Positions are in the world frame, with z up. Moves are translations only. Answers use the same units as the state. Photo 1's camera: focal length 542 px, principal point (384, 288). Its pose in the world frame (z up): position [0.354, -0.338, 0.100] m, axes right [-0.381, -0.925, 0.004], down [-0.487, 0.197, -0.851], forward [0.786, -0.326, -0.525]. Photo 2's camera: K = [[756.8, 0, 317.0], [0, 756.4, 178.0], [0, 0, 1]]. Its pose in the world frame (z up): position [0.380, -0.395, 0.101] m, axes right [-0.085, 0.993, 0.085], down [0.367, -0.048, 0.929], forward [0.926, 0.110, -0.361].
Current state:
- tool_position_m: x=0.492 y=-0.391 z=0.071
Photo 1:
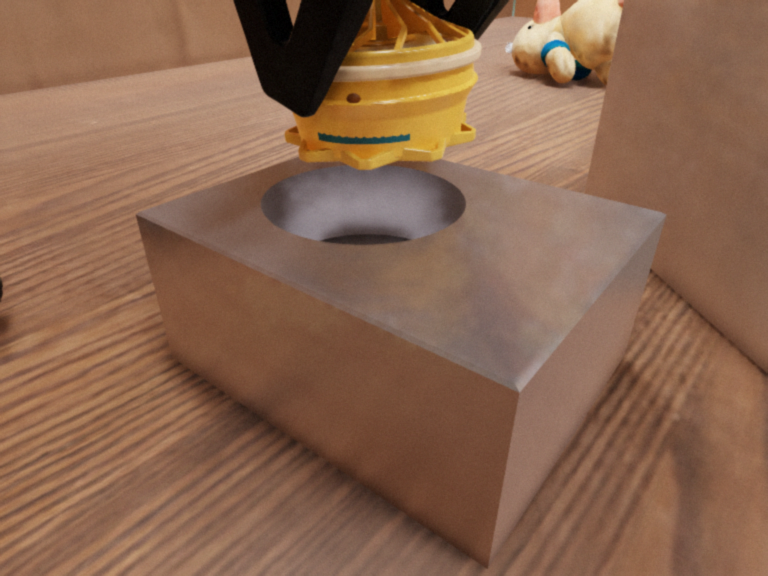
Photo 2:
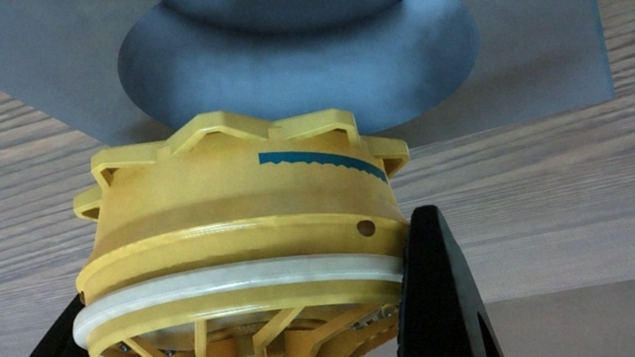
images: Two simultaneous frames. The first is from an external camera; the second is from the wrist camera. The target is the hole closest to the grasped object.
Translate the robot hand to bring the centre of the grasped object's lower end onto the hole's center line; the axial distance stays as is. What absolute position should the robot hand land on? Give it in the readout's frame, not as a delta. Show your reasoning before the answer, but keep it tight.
Now at x=0.492 y=-0.391 z=0.071
Move by x=-0.011 y=0.009 z=0.000
x: 0.492 - 0.011 = 0.481
y: -0.391 + 0.009 = -0.382
z: 0.071 + 0.000 = 0.071
So: x=0.481 y=-0.382 z=0.071
